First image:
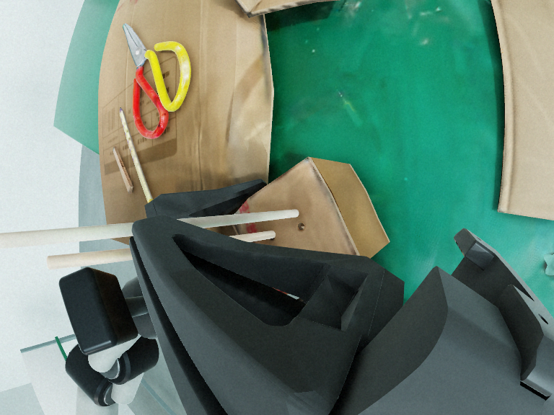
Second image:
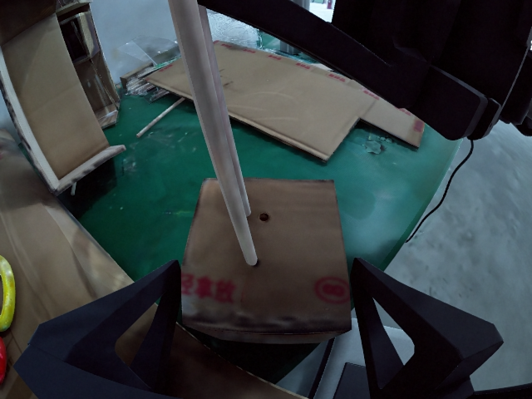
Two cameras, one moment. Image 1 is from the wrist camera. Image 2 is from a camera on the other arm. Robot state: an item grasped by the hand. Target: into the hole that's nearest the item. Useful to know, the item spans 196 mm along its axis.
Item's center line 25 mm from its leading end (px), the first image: (270, 215)
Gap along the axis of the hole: 0.6 mm
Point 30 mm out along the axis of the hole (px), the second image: (261, 170)
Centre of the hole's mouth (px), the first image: (301, 226)
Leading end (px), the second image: (246, 213)
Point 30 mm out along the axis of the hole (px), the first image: (273, 234)
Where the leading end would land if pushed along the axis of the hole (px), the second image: (246, 214)
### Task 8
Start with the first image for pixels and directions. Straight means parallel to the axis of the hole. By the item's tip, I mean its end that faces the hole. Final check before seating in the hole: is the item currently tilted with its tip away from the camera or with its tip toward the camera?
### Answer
It is tilted with its tip 3.1° toward the camera.
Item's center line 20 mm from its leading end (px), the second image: (238, 186)
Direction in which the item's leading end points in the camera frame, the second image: [0.08, 0.60, 0.79]
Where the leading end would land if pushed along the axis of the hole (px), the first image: (296, 213)
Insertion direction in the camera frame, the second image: [0.02, 0.63, 0.77]
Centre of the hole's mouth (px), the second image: (263, 217)
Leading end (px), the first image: (296, 213)
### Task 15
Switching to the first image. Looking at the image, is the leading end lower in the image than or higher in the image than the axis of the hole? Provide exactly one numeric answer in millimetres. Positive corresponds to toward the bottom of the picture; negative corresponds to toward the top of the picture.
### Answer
-8.5
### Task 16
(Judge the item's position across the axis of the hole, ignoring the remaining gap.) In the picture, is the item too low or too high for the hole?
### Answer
It's too high in the picture.
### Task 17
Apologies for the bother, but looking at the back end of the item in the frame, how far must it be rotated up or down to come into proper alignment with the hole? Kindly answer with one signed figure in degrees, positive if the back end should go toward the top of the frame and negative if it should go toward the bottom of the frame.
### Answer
-3.1°
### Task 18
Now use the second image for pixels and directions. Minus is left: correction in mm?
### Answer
8.2 mm
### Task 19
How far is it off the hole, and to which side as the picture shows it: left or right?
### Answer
8.2 mm to the left
